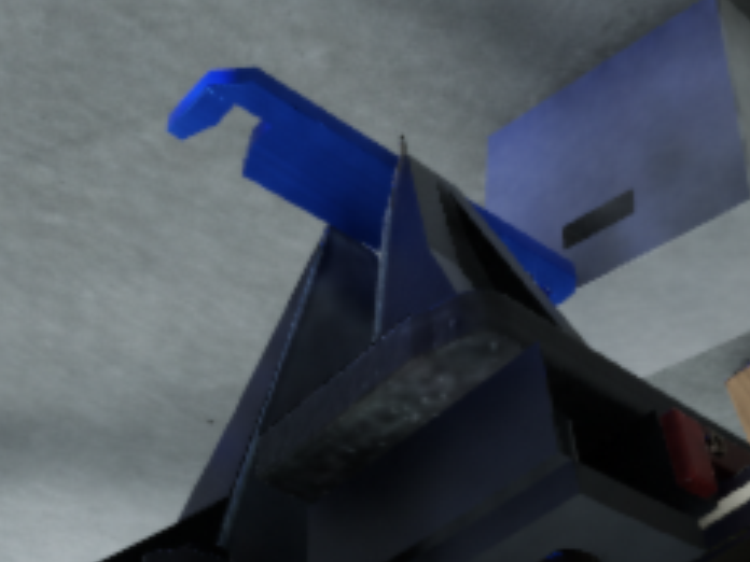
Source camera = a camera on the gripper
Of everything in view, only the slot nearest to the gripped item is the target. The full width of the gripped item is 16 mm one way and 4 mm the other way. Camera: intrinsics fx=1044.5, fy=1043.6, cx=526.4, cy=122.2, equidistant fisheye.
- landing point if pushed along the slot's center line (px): (563, 305)

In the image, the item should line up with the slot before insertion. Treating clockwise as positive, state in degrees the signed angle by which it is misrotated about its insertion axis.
-12°

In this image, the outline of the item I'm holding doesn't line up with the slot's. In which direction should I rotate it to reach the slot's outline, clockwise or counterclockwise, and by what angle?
Clockwise, 12°.
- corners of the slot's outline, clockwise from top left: (562, 226), (633, 187), (635, 212), (563, 251)
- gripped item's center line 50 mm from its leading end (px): (338, 175)
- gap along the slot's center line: 2.6 mm

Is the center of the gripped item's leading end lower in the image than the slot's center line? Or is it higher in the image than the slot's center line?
lower
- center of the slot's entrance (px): (597, 219)
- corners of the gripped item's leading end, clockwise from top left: (527, 310), (578, 272), (582, 289), (530, 327)
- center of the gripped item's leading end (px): (554, 300)

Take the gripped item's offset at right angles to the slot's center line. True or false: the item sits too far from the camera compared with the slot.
False

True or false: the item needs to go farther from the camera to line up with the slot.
True
